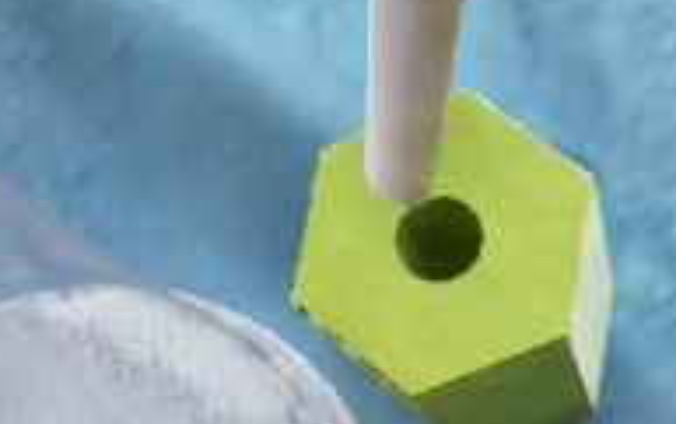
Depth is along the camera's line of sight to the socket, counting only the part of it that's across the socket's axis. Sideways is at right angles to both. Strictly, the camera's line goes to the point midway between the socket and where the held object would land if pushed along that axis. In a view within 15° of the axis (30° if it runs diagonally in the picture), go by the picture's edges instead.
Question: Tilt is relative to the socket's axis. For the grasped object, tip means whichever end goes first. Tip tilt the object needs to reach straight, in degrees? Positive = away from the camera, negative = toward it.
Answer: -6°

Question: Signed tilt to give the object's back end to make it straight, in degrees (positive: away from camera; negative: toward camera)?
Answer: +6°

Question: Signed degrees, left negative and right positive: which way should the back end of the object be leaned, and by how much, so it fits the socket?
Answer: -11°

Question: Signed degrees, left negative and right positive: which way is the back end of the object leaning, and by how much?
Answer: +11°

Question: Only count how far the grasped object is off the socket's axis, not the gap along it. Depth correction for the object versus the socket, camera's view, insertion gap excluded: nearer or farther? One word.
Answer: nearer
